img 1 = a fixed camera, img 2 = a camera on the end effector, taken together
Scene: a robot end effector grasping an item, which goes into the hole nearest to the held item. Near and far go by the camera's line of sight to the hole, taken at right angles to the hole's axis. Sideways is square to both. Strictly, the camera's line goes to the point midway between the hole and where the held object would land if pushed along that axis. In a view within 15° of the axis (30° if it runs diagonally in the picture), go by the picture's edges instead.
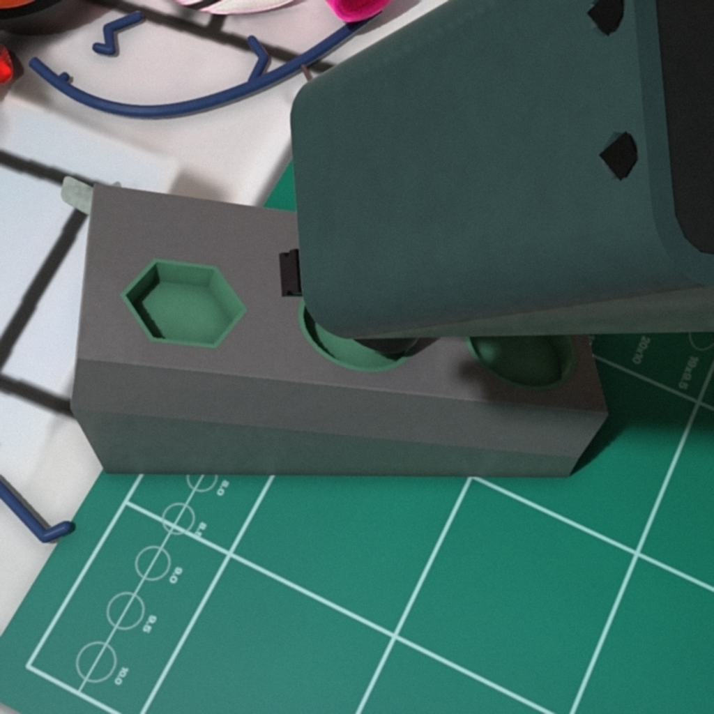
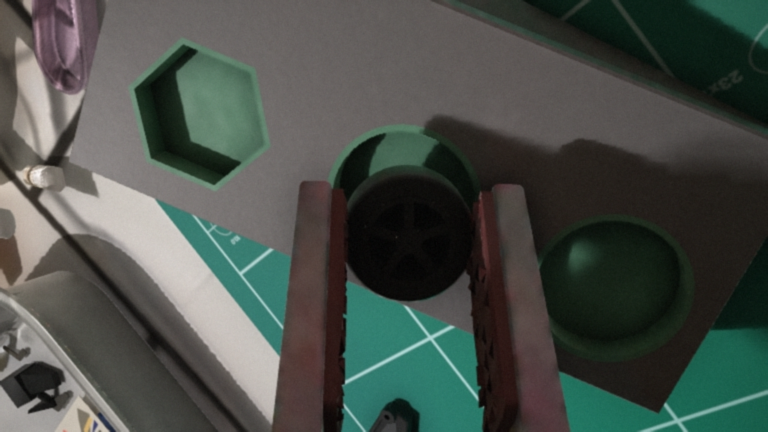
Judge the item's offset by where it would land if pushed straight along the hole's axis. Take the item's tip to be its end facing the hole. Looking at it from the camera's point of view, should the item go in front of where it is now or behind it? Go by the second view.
front
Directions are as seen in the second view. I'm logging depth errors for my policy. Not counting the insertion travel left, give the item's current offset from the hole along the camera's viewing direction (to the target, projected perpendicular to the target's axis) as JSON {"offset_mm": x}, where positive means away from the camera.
{"offset_mm": 2}
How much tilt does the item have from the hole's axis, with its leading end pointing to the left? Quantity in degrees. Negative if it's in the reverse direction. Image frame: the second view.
9
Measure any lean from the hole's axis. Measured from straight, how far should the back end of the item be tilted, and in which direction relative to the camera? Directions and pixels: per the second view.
7°, away from the camera
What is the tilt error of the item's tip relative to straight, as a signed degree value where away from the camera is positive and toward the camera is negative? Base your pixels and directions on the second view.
+7°
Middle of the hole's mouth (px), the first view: (358, 323)
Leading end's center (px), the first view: (372, 320)
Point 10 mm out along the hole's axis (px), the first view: (368, 297)
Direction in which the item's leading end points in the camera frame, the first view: [-0.40, 0.69, 0.60]
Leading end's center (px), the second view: (405, 225)
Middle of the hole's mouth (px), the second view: (402, 202)
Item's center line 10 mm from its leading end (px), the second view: (408, 239)
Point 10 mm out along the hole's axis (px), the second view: (395, 217)
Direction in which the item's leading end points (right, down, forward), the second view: [-0.03, -0.25, 0.97]
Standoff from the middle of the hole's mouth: 5 mm
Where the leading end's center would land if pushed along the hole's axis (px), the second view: (408, 218)
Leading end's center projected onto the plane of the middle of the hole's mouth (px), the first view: (368, 331)
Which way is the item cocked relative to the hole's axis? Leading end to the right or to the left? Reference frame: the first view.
Left
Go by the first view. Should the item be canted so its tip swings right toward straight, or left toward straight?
Right
